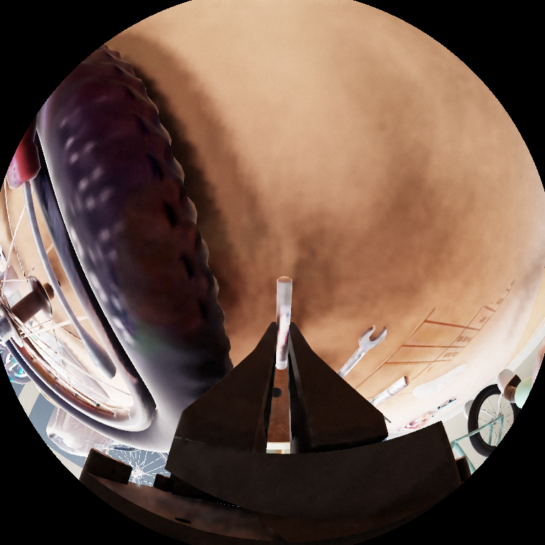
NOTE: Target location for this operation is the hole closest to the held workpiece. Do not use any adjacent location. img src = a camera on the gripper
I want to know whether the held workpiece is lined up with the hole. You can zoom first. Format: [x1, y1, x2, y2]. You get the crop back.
[220, 340, 320, 440]
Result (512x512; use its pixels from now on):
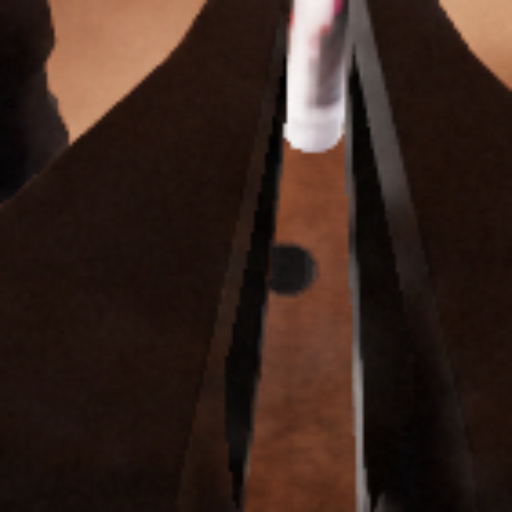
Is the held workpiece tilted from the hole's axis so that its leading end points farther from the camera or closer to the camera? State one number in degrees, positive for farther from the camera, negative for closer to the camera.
-8
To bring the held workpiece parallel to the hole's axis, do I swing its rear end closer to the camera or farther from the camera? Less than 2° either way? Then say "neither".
closer
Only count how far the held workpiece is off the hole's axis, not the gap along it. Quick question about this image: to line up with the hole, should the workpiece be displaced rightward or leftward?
It should be displaced leftward.
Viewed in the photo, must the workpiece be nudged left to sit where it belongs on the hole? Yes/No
Yes
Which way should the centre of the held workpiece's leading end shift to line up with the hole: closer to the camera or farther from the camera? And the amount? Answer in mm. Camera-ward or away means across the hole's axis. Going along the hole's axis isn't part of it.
closer, 8.8 mm
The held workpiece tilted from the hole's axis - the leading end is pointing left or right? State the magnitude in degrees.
right, 1°
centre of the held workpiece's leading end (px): x=312, y=134
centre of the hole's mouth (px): x=286, y=269
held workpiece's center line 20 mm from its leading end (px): x=317, y=29
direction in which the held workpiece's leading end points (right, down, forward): [0.00, 0.91, 0.42]
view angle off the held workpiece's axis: 38°
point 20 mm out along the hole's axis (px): x=290, y=210
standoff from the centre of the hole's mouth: 25.4 mm
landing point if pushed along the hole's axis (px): x=305, y=217
